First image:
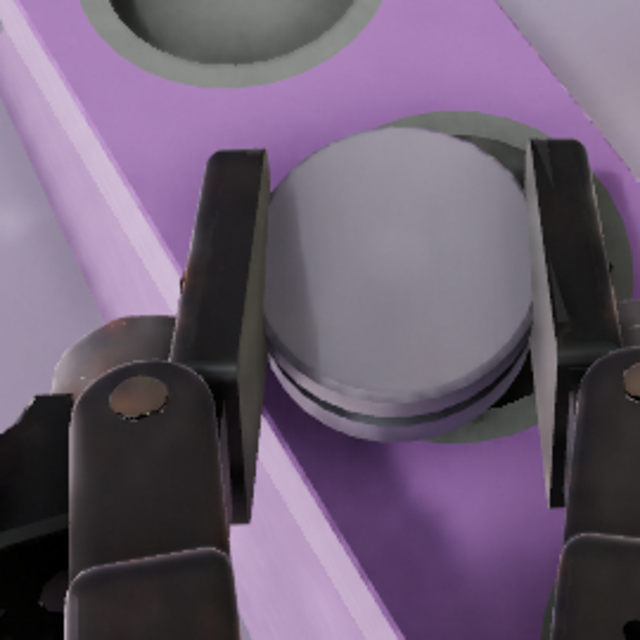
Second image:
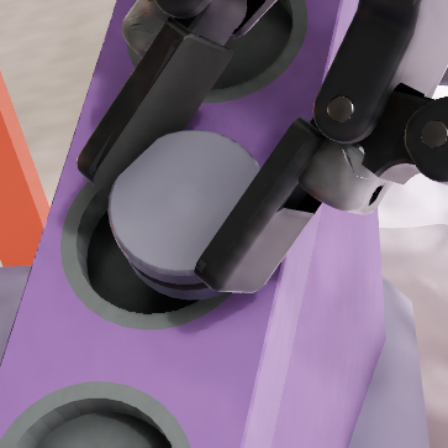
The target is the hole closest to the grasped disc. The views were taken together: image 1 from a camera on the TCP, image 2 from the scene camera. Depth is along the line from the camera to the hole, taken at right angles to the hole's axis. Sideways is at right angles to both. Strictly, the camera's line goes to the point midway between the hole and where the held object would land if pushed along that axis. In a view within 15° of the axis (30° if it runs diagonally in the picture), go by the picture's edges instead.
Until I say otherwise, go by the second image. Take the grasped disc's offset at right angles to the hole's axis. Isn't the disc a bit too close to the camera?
Yes
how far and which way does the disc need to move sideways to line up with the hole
8.7 mm left
